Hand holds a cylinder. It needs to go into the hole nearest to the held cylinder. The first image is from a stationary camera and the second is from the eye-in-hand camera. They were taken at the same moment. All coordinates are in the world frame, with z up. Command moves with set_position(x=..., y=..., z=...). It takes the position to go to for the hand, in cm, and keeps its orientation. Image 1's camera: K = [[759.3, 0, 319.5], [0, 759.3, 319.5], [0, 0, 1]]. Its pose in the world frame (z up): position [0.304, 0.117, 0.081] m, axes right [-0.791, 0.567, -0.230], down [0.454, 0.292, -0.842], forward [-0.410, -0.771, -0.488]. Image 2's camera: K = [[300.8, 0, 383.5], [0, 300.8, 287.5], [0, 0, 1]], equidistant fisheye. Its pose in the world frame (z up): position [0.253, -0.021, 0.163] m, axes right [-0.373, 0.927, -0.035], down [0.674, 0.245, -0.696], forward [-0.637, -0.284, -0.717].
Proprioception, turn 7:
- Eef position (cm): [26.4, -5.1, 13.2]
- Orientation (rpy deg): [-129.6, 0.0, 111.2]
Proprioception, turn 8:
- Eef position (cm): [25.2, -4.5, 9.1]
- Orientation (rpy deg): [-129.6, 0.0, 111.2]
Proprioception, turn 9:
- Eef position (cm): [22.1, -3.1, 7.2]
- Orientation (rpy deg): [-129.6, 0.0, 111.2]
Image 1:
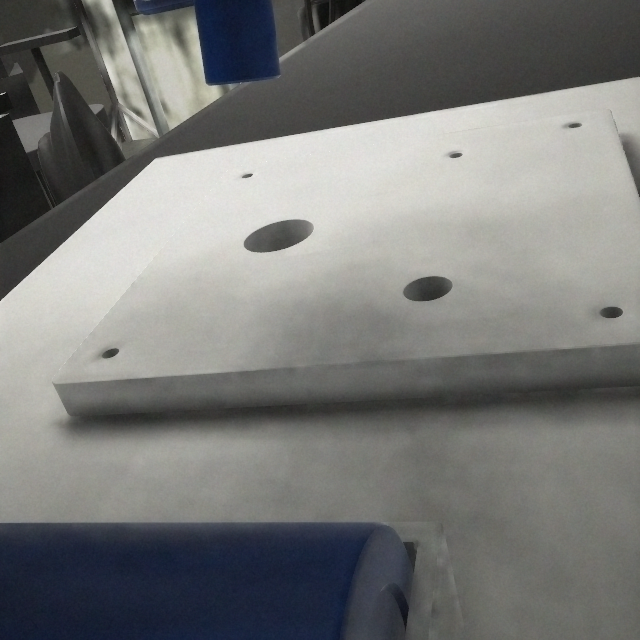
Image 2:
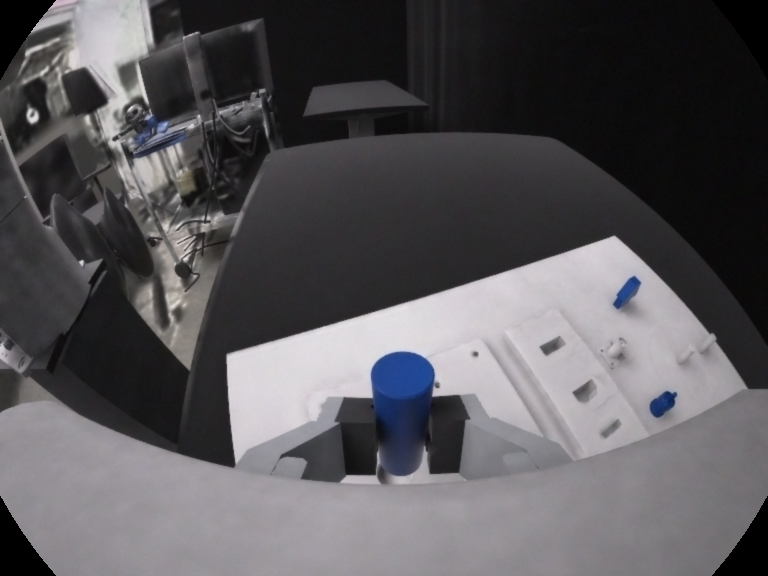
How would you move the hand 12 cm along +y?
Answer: set_position(x=22.1, y=8.9, z=7.2)
